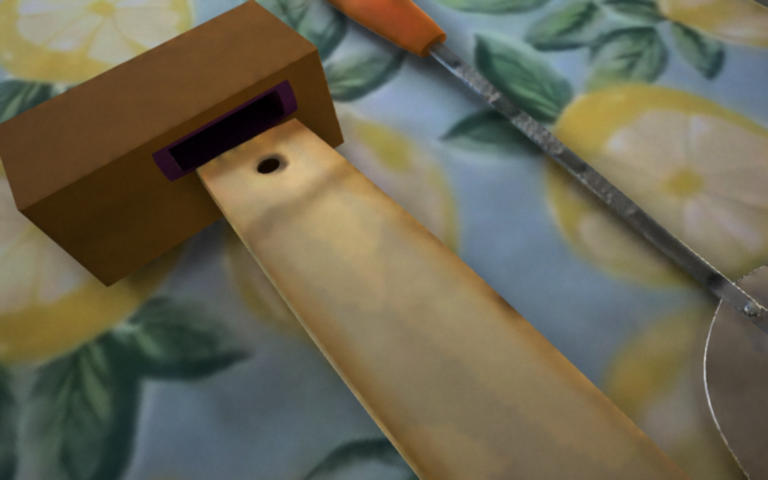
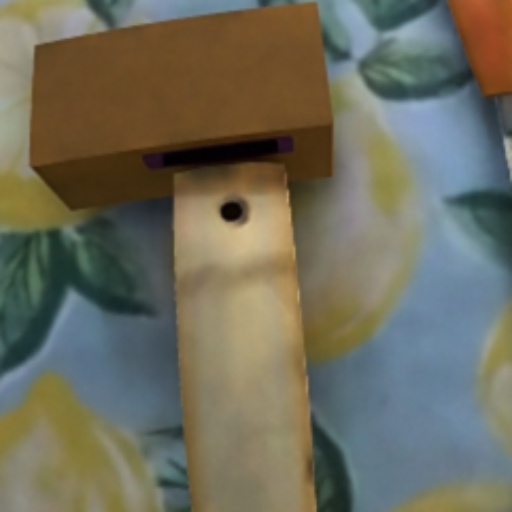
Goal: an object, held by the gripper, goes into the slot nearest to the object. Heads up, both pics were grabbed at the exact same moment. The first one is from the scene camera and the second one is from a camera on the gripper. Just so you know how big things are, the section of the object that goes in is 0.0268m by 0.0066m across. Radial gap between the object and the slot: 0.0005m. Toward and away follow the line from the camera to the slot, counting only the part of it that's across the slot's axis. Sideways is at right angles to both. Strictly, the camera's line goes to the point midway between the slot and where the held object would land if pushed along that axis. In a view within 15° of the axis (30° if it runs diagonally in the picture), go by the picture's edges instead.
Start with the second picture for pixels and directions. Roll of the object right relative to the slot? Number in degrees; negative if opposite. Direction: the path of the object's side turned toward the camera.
3
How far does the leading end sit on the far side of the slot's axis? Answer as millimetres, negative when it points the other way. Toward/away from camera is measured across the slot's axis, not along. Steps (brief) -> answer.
The second picture: leading end at (226,168), slot at (218,153)
The first picture: leading end at (246,151), slot at (230,131)
Let g be the gap along the axis, d the offset away from the second picture's camera, and s the offset to the right in the second picture
s ≈ 1.7 mm
In the second picture it looks 3.8 mm out along the axis: 0.9 g + 0.44 d = 3.8
In the first picture it looks 5.8 mm out along the axis: 0.59 g + 0.77 d + 0.25 s = 5.8
Solving: g = 1.3 mm, d = 6.0 mm
Final answer: 6.0
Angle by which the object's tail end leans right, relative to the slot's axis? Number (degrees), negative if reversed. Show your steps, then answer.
Leading end at (226,168)
50 mm back along its center line: (243,375)
If it were straight, that would be at (243,378)
The difference has a component of 0.1 px left
At about 4.62 px/mm, that's 0.1 / 4.62 = 0.0 mm
Its tail end leans asin(0.0 / 50) = 0° that way
Final answer: 0
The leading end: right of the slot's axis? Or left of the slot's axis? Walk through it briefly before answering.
Leading end at (226,168), slot at (218,153)
Gap along the axis ≈ 1.3 mm
Pushed straight in, it lands at (226,163)
Its miss has a component of 7.4 px right
Scale that way ≈ 4.3 px/mm
Offset = 7.4 / 4.3 = 1.7 mm
Final answer: Right
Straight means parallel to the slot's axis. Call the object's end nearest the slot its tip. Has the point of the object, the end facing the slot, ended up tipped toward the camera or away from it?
Away from it
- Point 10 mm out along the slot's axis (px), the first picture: (249,153)
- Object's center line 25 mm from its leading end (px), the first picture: (297,204)
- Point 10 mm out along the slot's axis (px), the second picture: (221,192)
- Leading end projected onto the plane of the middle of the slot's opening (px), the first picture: (244,148)
